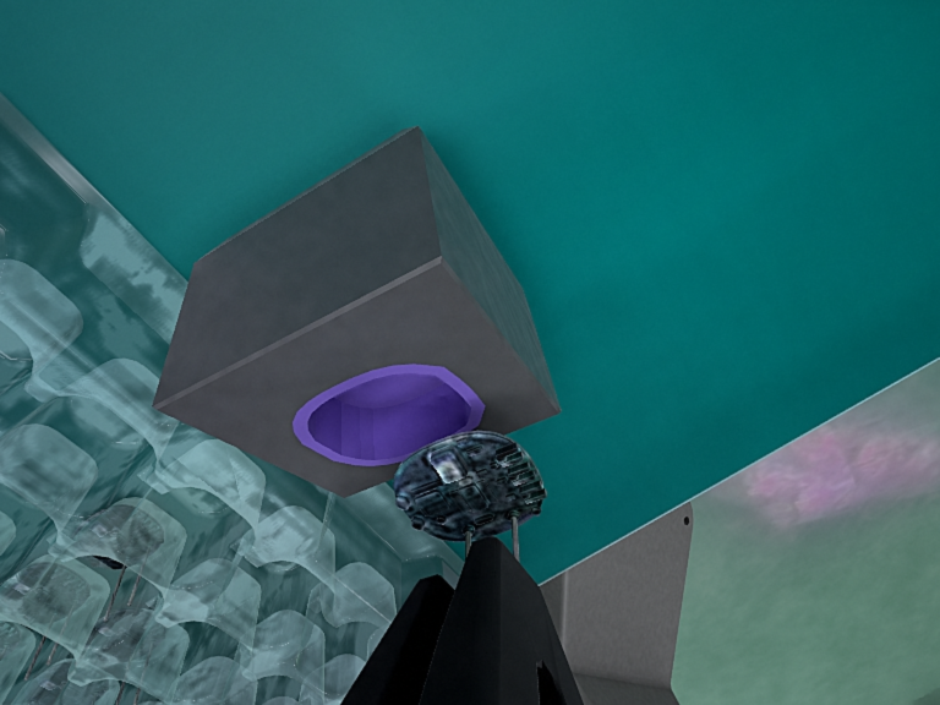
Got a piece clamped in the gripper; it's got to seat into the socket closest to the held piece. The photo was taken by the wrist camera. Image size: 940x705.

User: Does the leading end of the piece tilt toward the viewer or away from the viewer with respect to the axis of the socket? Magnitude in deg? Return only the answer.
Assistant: 24° away

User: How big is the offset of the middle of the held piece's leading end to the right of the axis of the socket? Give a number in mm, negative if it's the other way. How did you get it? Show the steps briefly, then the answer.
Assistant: Leading end at (468, 487), socket at (391, 420)
Gap along the axis ≈ 15.3 mm
Pushed straight in, it lands at (456, 409)
Its miss has a component of 66.2 px to the right
Scale that way ≈ 5.5 px/mm
Offset = 66.2 / 5.5 = 12.0 mm
So: 12.0

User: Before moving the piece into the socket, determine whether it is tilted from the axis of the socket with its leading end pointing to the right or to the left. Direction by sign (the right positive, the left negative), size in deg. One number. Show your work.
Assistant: Leading end at (468, 487)
10 mm back along its center line: (462, 534)
If it were straight, that would be at (478, 548)
The difference has a component of 15.6 px to the left
At about 6.71 px/mm, that's 15.6 / 6.71 = 2.3 mm
Its rear end leans asin(2.3 / 10) = 13° that way, so its leading end points to the right
So: 13

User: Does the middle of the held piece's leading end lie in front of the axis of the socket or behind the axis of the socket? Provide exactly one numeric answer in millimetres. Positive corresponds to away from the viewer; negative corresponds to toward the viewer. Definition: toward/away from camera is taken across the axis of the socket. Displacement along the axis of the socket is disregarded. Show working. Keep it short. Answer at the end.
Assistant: Leading end at (468, 487), socket at (391, 420)
Gap along the axis ≈ 15.3 mm
Pushed straight in, it lands at (456, 409)
Its miss has a component of 3.9 px toward the viewer
Scale that way ≈ 2.98 px/mm
Offset = 3.9 / 2.98 = 1.3 mm
So: -1.3
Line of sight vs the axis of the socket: 58°
